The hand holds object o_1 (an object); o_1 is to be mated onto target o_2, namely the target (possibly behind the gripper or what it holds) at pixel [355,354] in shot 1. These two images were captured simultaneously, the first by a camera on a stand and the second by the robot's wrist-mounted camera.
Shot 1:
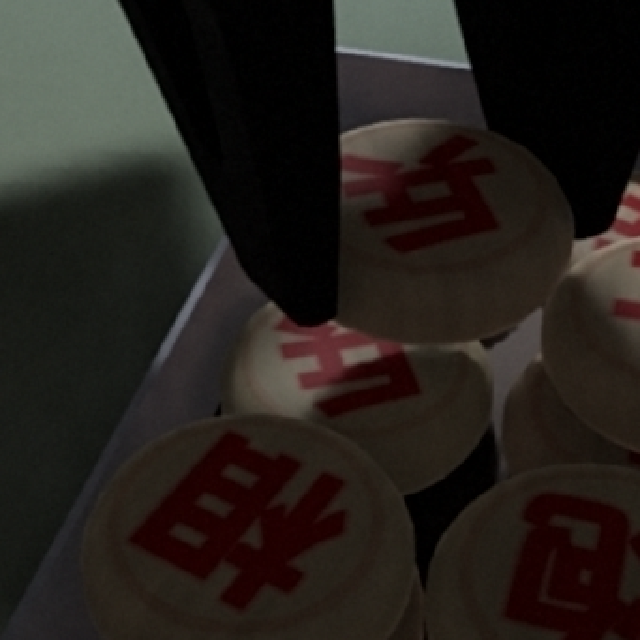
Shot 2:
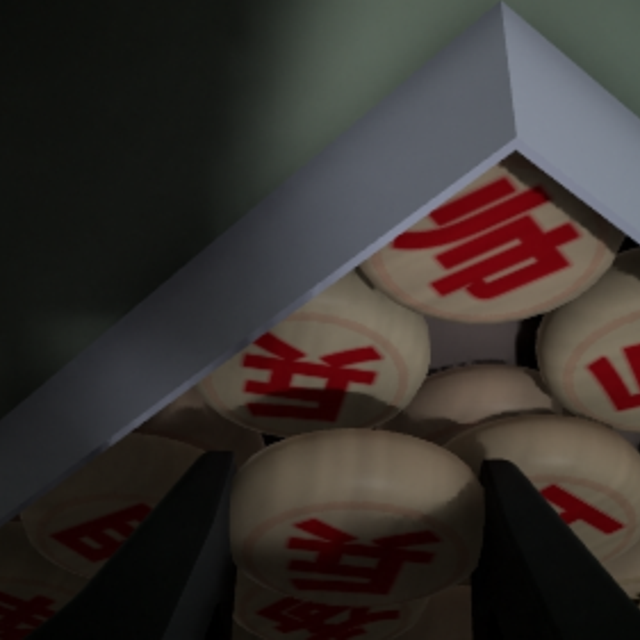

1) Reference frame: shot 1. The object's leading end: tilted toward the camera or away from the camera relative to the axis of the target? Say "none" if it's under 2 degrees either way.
none
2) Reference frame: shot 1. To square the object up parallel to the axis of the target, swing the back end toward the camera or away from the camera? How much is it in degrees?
1.2 degrees away
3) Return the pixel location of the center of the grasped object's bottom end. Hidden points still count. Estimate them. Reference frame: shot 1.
[422, 260]
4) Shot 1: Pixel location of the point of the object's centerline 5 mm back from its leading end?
[423, 218]
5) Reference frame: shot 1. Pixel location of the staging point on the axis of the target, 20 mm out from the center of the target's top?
[354, 188]
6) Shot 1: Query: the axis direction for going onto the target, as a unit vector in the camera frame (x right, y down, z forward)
[0.04, 0.81, 0.59]
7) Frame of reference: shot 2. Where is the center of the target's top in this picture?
[304, 381]
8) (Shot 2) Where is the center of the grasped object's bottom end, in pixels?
[356, 487]
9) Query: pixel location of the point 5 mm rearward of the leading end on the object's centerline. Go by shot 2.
[355, 531]
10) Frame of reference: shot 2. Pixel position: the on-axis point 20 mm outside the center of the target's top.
[296, 550]
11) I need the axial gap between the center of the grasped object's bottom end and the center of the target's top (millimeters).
11.5
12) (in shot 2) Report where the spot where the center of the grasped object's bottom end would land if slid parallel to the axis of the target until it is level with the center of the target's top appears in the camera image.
[357, 395]
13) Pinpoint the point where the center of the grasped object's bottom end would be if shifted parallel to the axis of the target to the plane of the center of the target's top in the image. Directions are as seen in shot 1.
[419, 352]
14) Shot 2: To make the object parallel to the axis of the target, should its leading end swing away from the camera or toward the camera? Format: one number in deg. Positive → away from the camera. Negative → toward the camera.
1.2
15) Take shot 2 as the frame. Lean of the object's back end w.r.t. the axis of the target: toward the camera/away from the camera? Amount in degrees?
1.2 degrees away
